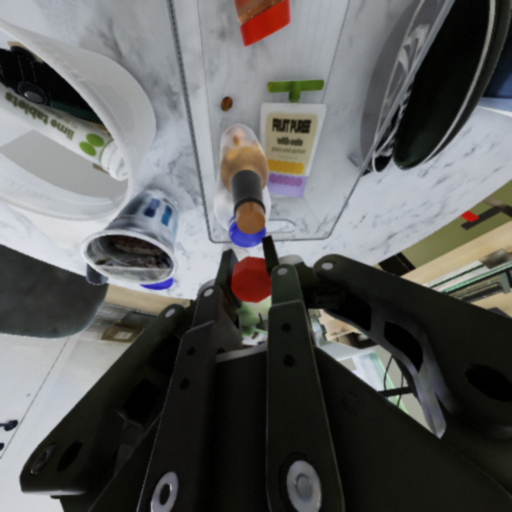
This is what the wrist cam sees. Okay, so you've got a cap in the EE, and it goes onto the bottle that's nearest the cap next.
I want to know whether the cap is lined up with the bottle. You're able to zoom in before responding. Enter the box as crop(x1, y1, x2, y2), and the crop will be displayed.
crop(170, 160, 310, 300)
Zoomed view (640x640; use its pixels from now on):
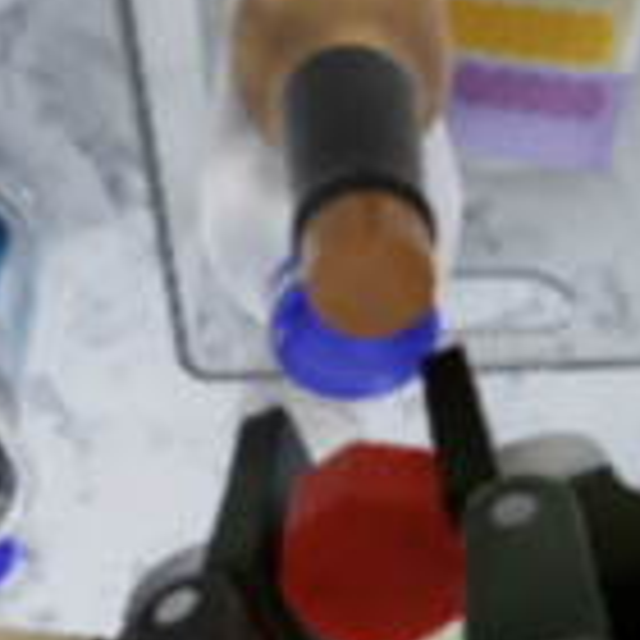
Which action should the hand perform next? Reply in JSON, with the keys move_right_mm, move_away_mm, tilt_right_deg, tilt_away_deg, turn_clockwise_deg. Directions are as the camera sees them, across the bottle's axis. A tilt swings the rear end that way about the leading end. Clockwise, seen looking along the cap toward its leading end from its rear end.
{"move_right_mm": 4.1, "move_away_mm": -11.1, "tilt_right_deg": 5, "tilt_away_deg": 23, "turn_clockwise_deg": 0}
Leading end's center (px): [379, 519]
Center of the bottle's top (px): [371, 289]
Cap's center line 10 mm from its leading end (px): [378, 562]
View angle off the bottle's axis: 38°
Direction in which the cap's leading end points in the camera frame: [0.01, -0.44, 0.90]
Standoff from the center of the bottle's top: 3.46 cm
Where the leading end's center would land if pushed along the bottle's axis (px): [354, 347]
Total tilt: 24°
